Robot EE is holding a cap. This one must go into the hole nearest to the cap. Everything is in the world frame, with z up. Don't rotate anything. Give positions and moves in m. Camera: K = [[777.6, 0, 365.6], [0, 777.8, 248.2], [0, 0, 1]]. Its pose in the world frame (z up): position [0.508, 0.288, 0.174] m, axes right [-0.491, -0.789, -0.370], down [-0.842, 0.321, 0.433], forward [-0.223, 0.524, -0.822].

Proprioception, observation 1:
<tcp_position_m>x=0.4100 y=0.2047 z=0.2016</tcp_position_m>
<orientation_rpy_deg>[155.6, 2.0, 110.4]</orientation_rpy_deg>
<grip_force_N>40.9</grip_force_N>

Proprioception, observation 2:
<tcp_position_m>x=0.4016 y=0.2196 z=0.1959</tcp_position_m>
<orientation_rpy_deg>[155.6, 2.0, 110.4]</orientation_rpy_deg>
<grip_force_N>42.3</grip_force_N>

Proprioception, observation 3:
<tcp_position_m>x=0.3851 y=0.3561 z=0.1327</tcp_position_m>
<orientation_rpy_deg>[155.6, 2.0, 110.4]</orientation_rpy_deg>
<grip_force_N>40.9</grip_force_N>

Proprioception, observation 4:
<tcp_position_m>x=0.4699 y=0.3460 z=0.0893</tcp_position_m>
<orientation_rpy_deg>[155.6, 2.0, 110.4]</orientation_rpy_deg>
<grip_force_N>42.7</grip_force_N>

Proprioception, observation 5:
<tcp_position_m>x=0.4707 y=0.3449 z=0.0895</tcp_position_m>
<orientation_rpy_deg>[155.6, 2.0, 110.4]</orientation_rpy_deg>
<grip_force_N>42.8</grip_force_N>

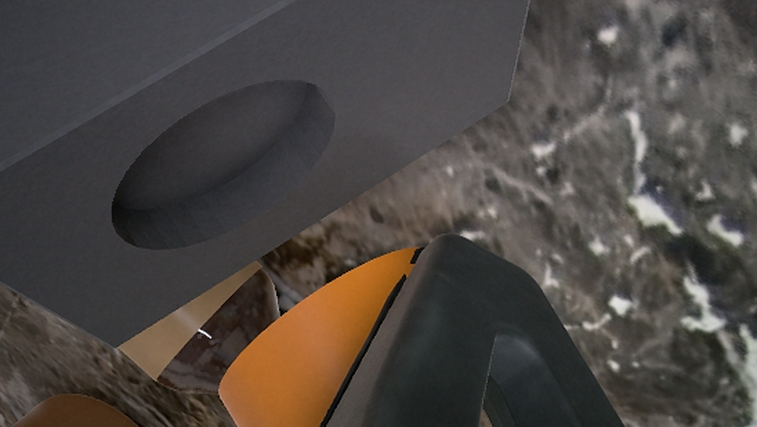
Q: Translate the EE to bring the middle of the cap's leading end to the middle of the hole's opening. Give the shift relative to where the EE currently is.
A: x=0.0229 y=0.0124 z=-0.0150
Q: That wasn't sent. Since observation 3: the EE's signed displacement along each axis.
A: x=0.0856 y=-0.0112 z=-0.0432
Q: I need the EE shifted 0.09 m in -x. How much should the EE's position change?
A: x=-0.0900 y=0.0000 z=0.0000
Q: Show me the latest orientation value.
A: [155.6, 2.0, 110.4]
